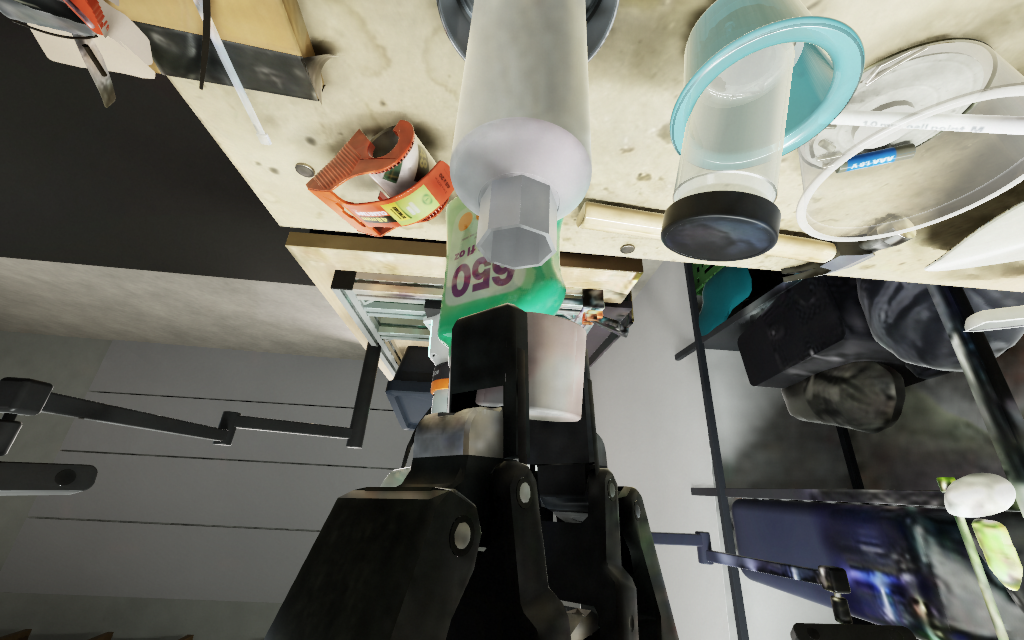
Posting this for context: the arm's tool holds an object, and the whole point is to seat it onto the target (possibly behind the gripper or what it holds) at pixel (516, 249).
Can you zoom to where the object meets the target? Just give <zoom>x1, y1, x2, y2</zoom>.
<zoom>460, 190, 660, 390</zoom>
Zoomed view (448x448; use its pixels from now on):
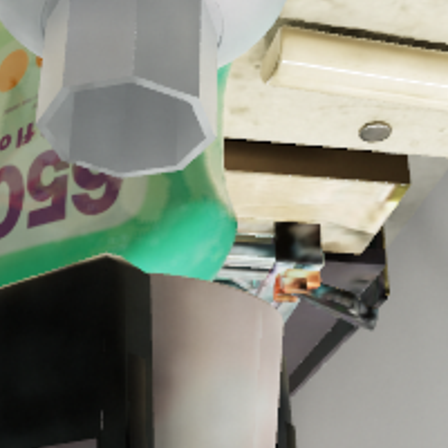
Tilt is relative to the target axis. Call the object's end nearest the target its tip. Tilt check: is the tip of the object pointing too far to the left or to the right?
right
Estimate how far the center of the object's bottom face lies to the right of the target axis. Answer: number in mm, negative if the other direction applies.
6
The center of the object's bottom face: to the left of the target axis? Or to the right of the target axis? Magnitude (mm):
6 mm right
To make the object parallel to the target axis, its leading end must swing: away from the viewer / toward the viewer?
Away
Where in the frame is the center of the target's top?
[126, 132]
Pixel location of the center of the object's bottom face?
[162, 311]
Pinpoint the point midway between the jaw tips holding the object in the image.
[147, 317]
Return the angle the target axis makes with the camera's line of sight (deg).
56
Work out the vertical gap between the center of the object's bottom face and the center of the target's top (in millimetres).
29
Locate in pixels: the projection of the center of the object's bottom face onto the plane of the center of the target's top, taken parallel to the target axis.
[168, 132]
